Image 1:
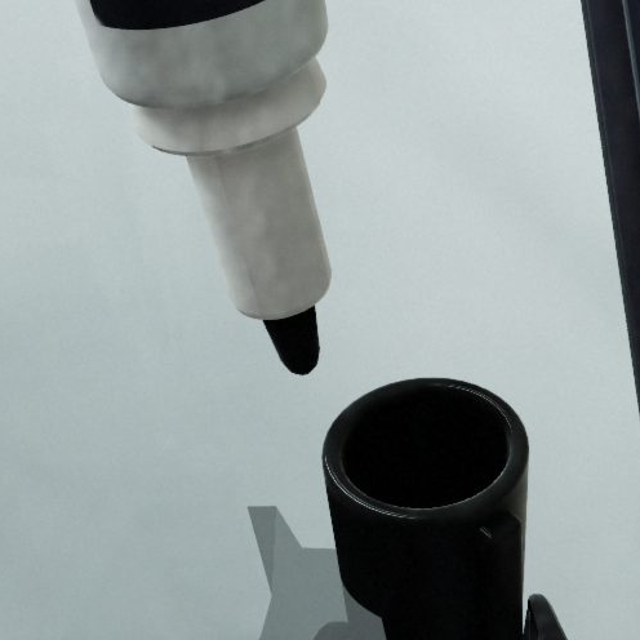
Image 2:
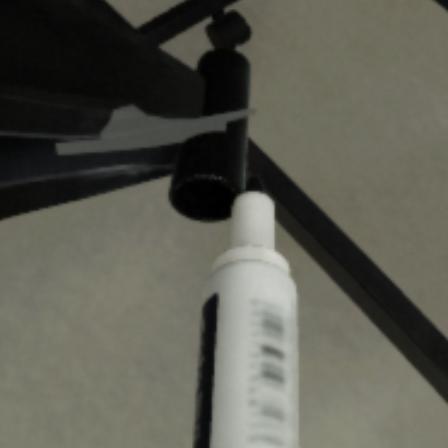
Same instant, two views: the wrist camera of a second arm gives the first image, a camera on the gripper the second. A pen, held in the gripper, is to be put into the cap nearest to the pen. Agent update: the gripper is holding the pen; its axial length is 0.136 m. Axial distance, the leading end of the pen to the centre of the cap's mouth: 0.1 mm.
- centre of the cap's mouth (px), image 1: x=425, y=442
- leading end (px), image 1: x=304, y=371
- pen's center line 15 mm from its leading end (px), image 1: x=258, y=201
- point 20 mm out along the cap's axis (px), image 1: x=413, y=200
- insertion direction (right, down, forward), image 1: [0.01, 0.86, 0.52]
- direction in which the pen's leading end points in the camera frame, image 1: [0.15, 0.85, 0.50]
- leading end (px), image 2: x=254, y=176
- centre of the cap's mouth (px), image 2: x=205, y=200
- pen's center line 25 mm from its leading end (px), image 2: x=250, y=281
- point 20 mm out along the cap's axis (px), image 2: x=195, y=290
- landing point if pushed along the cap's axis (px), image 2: x=254, y=176
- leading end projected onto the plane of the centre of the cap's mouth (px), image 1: x=305, y=372

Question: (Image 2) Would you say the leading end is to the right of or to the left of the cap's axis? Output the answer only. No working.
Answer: right

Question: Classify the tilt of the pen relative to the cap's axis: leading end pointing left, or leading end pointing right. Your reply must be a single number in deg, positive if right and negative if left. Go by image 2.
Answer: -1.4

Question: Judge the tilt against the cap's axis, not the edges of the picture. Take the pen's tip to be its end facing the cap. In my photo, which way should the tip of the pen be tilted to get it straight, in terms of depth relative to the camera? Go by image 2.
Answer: Toward the camera

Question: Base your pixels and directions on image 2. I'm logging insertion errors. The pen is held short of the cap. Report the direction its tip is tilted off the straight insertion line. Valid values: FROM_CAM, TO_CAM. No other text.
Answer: FROM_CAM

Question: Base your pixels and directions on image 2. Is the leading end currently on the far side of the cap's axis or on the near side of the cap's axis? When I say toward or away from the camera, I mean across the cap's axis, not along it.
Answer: near side

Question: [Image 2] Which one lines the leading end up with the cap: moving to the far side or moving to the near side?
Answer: far side
